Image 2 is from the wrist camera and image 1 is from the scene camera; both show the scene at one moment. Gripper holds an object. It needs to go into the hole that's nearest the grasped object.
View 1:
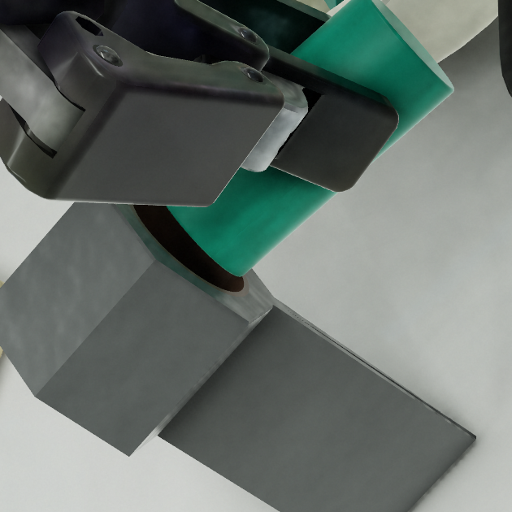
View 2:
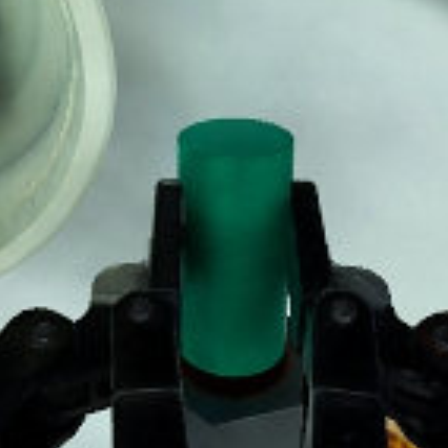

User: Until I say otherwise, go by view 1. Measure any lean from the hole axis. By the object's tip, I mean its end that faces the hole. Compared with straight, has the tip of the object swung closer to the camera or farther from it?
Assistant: closer
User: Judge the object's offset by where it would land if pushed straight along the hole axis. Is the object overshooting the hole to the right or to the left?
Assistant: left
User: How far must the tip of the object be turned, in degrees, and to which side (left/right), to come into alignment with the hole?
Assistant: 7 degrees, right
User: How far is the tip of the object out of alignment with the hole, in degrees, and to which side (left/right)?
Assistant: 7 degrees, left
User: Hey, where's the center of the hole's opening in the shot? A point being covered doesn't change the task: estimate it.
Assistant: (188, 241)
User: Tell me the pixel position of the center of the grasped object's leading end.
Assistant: (196, 226)
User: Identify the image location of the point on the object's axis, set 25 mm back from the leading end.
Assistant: (285, 148)
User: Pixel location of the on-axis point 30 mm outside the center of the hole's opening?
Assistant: (280, 137)
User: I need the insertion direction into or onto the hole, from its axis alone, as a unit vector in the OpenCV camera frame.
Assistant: [-0.63, 0.72, 0.30]
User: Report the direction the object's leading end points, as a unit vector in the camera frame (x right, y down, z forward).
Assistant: [-0.74, 0.65, 0.19]
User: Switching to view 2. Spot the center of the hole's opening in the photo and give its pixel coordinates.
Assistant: (232, 351)
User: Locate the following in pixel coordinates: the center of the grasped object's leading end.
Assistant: (231, 343)
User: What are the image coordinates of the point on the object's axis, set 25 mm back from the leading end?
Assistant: (233, 261)
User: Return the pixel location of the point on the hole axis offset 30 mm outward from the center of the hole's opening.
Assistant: (236, 265)
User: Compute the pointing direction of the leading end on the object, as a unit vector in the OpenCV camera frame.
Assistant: [0.00, 0.94, 0.33]
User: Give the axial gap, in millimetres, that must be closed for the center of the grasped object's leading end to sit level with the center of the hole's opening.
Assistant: 4 mm
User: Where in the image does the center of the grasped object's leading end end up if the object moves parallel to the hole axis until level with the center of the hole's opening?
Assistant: (231, 353)
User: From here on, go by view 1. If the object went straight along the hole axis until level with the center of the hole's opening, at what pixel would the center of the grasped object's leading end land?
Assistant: (185, 239)
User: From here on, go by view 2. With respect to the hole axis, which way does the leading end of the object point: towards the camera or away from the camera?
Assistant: Towards
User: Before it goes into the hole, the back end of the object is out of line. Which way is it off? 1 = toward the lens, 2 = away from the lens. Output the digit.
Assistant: 2
